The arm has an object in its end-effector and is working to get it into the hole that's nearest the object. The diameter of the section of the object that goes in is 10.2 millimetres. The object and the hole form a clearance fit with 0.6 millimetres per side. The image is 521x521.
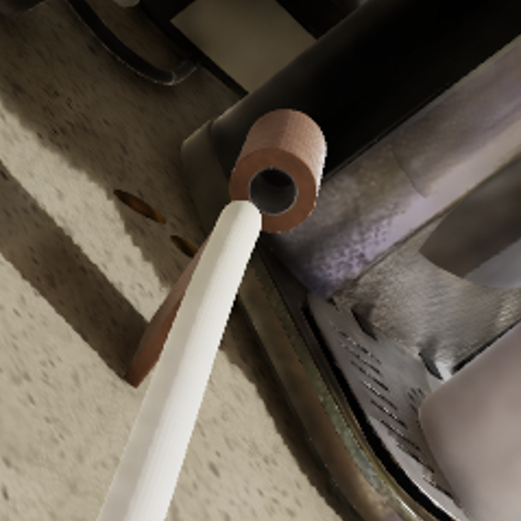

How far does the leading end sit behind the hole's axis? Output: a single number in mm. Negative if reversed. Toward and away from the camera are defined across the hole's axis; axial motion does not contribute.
4.3
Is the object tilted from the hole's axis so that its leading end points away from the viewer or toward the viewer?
Toward
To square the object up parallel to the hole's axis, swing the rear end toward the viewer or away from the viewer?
Toward
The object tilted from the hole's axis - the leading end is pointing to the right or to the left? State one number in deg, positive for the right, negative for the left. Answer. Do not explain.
3
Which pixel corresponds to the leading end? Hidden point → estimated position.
[242, 218]
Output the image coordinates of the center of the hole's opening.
[272, 191]
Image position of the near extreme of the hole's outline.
[279, 169]
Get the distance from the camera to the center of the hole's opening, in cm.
35.7 cm
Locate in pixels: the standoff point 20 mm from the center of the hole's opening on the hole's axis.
[265, 215]
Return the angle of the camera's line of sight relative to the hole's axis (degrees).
17°
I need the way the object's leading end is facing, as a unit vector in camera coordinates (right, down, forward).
[0.20, -0.34, 0.92]
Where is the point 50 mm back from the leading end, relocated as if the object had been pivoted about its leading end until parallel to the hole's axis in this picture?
[217, 292]
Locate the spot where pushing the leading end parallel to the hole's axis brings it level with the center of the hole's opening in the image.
[248, 201]
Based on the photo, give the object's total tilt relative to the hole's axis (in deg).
4°
